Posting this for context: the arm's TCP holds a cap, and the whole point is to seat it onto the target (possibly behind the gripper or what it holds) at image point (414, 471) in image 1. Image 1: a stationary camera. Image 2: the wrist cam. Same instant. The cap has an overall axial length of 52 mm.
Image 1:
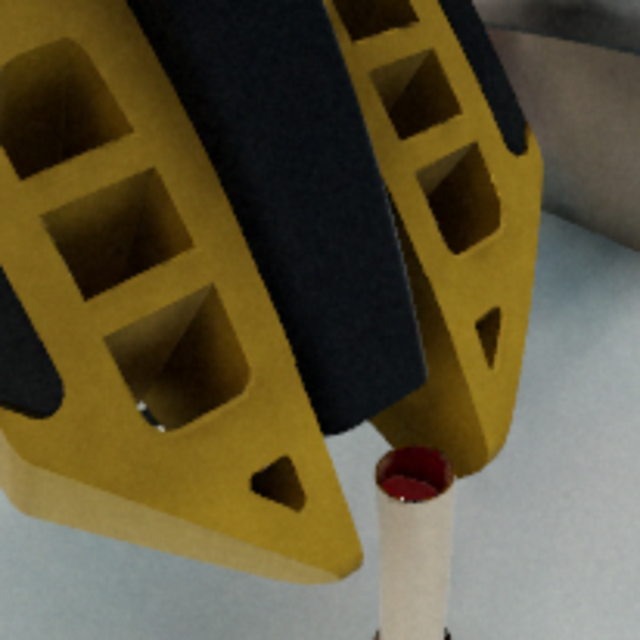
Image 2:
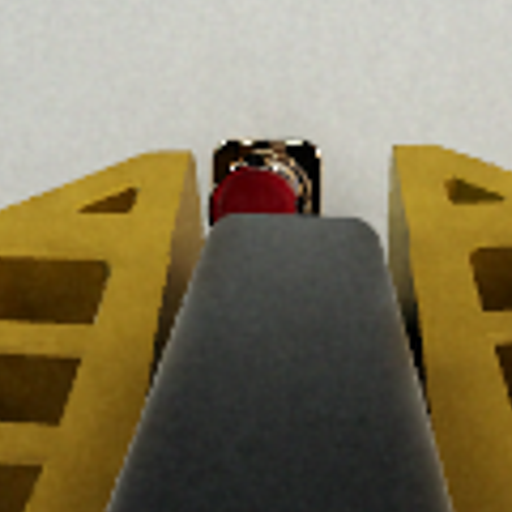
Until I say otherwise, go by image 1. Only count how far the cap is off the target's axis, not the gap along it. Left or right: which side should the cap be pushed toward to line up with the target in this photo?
right
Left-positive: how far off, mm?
7.1 mm
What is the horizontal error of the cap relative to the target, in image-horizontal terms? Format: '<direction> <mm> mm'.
left 7.1 mm
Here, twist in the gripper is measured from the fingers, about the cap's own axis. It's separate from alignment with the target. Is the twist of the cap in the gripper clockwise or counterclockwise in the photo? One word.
clockwise
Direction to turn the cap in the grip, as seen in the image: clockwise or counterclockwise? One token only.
counterclockwise
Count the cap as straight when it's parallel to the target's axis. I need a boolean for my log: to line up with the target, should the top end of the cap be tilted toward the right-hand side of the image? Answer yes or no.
yes
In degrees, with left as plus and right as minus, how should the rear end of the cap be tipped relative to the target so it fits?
-6°
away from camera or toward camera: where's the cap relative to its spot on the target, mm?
away from camera, 3.2 mm
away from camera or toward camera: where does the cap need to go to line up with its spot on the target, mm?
toward camera, 3.2 mm
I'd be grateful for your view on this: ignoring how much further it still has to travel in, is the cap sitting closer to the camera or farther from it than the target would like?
farther
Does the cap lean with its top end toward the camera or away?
away
